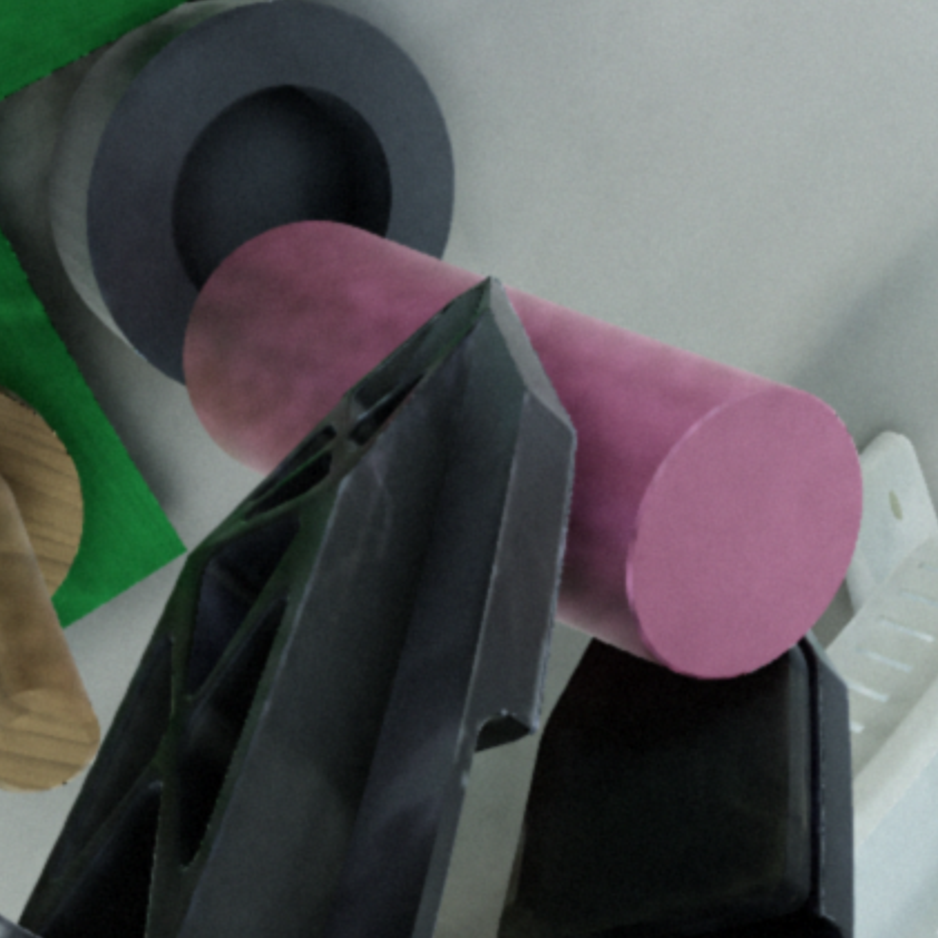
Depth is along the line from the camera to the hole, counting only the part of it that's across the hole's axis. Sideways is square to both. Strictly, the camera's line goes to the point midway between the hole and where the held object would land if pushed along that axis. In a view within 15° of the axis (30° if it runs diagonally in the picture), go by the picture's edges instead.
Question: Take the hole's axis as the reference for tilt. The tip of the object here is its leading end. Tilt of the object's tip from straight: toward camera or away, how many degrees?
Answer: Away, 12°
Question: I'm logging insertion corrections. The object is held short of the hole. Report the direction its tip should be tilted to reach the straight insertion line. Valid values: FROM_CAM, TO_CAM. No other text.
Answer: TO_CAM
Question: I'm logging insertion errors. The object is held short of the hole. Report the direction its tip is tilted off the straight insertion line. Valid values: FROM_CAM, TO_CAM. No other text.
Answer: FROM_CAM
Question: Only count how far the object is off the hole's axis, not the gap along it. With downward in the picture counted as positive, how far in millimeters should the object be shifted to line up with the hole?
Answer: -20.2 mm
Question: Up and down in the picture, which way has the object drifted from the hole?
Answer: Down
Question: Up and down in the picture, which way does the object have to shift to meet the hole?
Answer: Up
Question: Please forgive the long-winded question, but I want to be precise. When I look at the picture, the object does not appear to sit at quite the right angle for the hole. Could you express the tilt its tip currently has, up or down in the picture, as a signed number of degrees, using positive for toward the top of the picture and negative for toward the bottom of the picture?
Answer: -3°
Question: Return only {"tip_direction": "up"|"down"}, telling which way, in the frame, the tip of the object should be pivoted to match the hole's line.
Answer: {"tip_direction": "up"}
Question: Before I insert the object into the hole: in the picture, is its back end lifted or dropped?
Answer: Lifted
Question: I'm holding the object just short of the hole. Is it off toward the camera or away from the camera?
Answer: It's off toward the camera.
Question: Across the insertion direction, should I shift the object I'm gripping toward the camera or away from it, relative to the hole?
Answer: I should shift it away from the camera.
